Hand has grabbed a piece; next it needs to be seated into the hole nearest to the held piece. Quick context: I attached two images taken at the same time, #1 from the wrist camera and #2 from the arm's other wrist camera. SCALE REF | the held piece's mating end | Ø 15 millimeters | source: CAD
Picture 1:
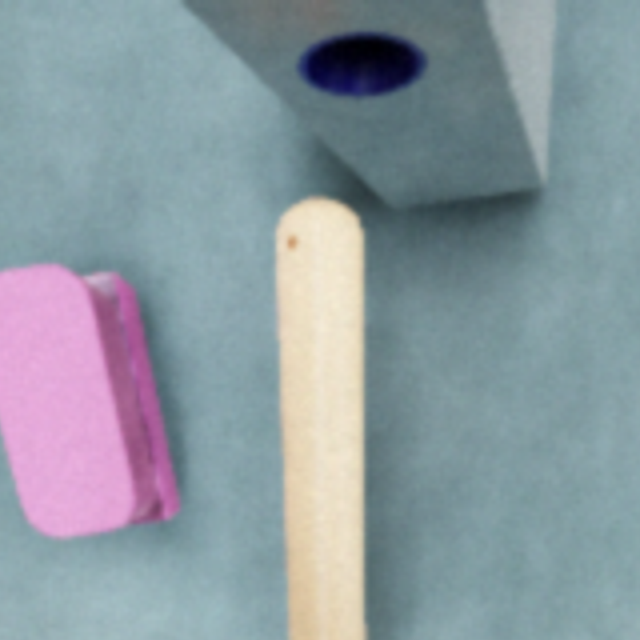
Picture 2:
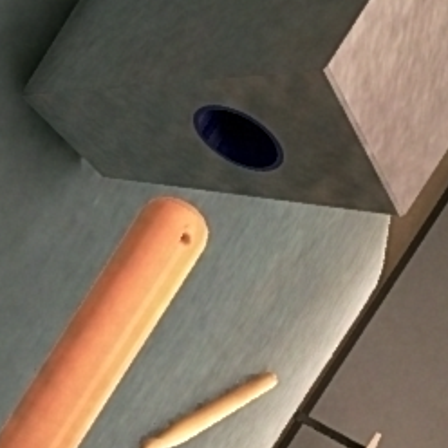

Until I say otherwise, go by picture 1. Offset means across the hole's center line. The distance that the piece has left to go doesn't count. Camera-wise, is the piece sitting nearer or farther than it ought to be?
nearer

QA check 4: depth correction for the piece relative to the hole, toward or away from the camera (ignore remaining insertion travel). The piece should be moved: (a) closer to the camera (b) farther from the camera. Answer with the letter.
b

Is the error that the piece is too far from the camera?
No

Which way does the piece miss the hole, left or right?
left

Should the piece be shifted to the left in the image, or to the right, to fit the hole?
It should be shifted to the right.
